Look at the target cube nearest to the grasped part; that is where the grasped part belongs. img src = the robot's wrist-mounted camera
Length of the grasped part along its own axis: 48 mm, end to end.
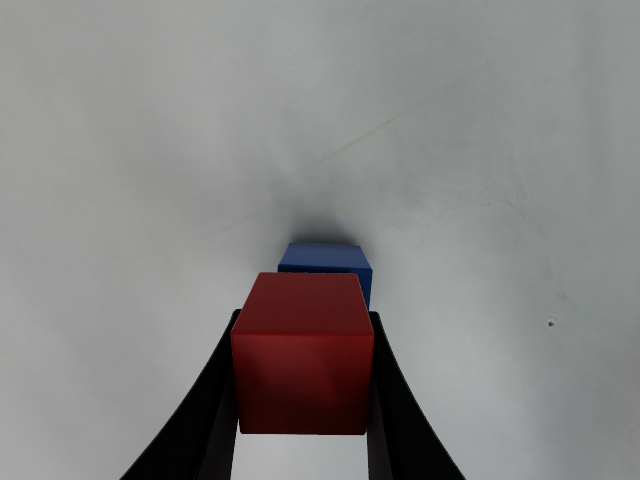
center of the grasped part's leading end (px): (307, 313)
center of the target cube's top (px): (323, 311)
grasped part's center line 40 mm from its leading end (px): (303, 371)
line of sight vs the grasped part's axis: 33 deg
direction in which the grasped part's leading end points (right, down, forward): [0.00, -0.31, 0.95]
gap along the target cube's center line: 0.0035 m
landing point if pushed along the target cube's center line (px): (308, 309)
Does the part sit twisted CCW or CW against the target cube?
It sits twisted 2° CCW.
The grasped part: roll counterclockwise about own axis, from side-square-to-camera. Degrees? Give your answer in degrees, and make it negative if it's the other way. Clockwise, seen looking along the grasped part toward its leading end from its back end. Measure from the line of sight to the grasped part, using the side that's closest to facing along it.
3
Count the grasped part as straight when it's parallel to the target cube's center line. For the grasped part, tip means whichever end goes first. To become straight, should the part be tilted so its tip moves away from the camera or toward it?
It should be tilted so its tip moves away from the camera.
